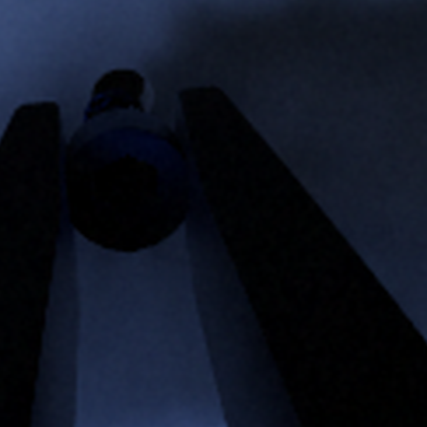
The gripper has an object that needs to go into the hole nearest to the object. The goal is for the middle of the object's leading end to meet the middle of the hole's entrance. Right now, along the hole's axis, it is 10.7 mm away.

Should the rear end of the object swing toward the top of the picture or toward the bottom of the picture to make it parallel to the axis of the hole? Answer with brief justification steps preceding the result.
Leading end at (114, 116)
20 mm back along its center line: (123, 164)
If it were straight, that would be at (121, 158)
The difference has a component of 6.1 px toward the bottom of the picture
At about 9.17 px/mm, that's 6.1 / 9.17 = 0.7 mm
Its rear end leans asin(0.7 / 20) = 2° that way, so its leading end points toward the top of the picture
So: Up

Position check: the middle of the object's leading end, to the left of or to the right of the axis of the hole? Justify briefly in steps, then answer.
Leading end at (114, 116), hole at (122, 99)
Gap along the axis ≈ 10.7 mm
Pushed straight in, it lands at (111, 100)
Its miss has a component of 11.3 px left
Scale that way ≈ 6.78 px/mm
Offset = 11.3 / 6.78 = 1.7 mm
So: Left

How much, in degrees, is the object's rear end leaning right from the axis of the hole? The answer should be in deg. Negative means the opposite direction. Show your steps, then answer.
Leading end at (114, 116)
20 mm back along its center line: (123, 164)
If it were straight, that would be at (121, 158)
The difference has a component of 1.2 px right
At about 9.54 px/mm, that's 1.2 / 9.54 = 0.1 mm
Its rear end leans asin(0.1 / 20) = 0° that way
So: 0

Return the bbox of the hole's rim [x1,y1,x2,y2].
[91, 69, 152, 128]

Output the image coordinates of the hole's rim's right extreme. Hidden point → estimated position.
(153, 99)

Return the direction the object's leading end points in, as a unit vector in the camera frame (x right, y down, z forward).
[-0.02, -0.28, 0.96]

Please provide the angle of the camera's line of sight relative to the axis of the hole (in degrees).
12

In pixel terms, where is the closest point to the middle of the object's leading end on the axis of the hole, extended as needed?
(126, 115)

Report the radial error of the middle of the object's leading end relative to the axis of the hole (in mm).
1.7
